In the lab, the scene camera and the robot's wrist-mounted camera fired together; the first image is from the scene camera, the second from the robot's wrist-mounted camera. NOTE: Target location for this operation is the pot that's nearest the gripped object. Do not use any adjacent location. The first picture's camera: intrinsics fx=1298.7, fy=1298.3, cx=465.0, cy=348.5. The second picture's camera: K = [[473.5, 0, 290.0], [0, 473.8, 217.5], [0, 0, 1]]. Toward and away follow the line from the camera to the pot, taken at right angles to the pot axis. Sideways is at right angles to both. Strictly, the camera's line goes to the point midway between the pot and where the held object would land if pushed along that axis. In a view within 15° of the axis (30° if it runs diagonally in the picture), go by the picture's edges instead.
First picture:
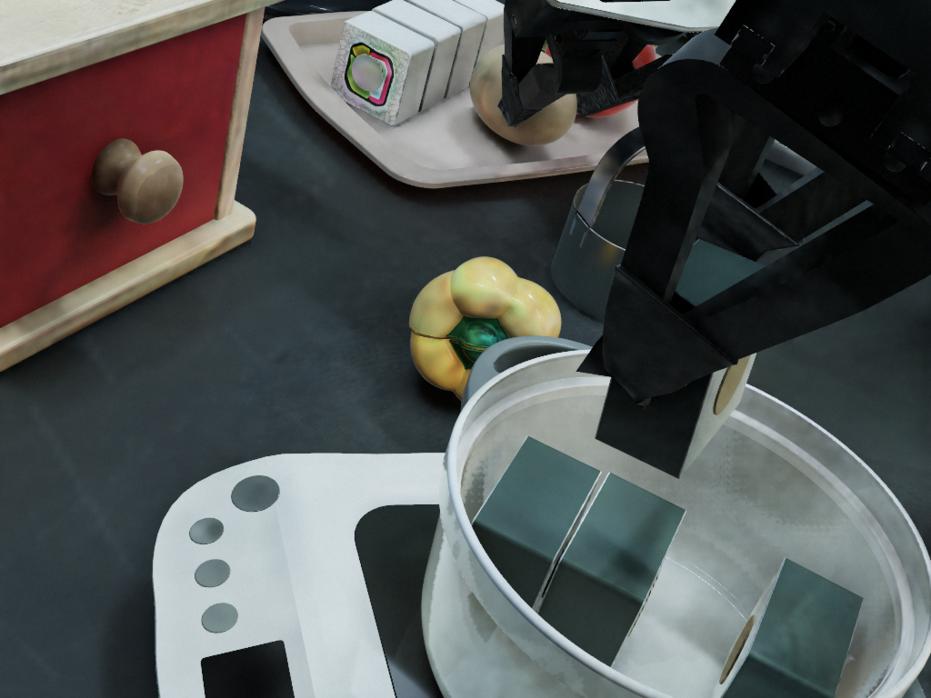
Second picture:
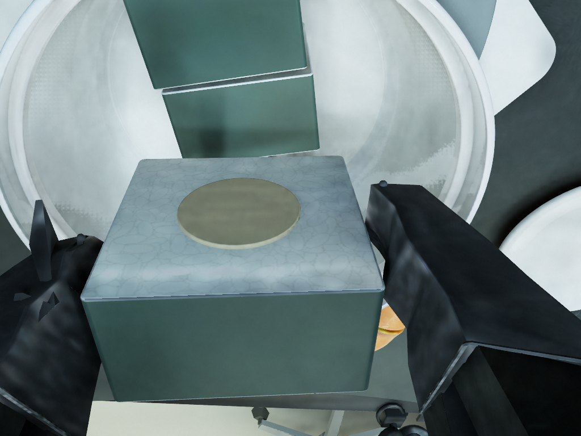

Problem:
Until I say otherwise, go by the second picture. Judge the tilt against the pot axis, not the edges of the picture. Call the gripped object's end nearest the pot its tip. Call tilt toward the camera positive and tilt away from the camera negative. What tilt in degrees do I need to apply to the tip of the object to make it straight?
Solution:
+6°

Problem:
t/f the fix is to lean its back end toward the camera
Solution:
false

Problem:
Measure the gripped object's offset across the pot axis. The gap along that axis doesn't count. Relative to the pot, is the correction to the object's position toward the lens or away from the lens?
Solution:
Away from the lens

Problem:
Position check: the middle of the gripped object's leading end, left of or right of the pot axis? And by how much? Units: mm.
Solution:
left, 1 mm

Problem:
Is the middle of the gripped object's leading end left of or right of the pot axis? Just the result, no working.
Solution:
left

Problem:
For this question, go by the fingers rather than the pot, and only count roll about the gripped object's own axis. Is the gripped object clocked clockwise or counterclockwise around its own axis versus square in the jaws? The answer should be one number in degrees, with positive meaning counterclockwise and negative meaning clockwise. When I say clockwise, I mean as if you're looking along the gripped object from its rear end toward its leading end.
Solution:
-4

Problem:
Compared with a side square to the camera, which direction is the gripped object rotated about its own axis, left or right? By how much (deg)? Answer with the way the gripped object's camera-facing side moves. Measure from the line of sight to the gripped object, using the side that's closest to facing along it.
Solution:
left, 4°
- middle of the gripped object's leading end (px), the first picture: [669, 421]
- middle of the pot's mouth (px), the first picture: [694, 511]
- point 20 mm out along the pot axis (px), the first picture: [725, 448]
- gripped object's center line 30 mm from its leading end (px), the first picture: [703, 309]
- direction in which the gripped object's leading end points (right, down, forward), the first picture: [-0.16, 0.82, 0.55]
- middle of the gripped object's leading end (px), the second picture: [245, 203]
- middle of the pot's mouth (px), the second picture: [249, 199]
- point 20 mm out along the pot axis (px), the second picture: [247, 258]
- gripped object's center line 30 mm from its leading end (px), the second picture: [240, 318]
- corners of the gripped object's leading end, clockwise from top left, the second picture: [139, 158], [343, 154], [336, 242], [156, 247]
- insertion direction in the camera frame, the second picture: [-0.05, -0.65, 0.76]
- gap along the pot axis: 19 mm
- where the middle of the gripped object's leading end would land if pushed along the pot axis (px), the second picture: [247, 150]
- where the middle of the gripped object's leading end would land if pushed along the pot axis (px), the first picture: [642, 480]
